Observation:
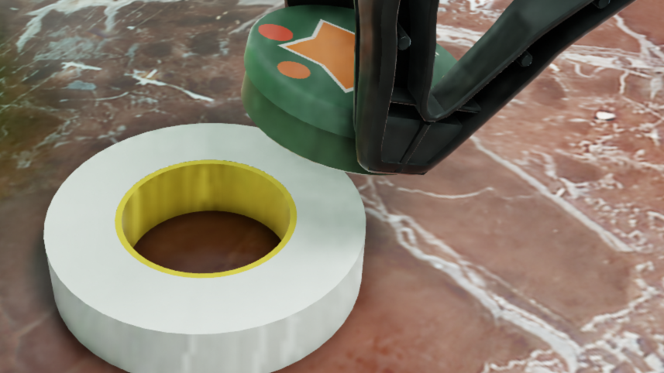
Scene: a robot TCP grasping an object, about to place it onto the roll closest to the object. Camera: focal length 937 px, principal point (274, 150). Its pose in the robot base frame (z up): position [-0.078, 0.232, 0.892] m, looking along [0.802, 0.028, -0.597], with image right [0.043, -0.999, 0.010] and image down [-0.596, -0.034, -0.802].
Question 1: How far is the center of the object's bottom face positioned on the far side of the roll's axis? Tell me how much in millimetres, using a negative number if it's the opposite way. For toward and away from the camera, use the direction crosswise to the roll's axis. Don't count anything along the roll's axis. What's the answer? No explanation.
6.9
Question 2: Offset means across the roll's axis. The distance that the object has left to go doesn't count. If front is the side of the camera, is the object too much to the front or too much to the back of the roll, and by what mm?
Too much to the back, 6.9 mm.
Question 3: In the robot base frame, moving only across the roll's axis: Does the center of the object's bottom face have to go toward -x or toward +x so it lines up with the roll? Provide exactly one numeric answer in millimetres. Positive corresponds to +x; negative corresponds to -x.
-8.0
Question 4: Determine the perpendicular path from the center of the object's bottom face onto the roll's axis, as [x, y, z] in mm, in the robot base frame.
[-8.0, 29.9, 0.0]
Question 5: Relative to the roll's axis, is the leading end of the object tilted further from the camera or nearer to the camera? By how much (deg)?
4° nearer
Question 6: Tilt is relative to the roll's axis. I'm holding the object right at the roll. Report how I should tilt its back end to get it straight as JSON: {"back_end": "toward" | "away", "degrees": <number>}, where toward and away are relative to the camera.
{"back_end": "toward", "degrees": 4}
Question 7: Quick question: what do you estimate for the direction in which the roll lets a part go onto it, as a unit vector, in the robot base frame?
[0.00, 0.00, -1.00]
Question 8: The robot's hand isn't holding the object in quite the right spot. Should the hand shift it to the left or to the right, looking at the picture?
It should shift it to the left.
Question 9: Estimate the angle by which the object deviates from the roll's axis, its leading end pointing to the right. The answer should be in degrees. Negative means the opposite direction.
-12
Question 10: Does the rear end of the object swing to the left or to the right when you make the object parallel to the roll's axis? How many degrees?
12° left
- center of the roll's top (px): (206, 214)
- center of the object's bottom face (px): (343, 115)
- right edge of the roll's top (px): (366, 216)
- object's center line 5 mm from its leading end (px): (349, 96)
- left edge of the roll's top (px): (46, 212)
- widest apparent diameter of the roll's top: 322 px
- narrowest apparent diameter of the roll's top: 209 px
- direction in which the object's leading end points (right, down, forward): [-0.22, 0.82, 0.53]
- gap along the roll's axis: 22.8 mm
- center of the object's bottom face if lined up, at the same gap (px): (202, 132)
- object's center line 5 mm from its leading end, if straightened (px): (345, 96)
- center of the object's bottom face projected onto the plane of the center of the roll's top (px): (338, 196)
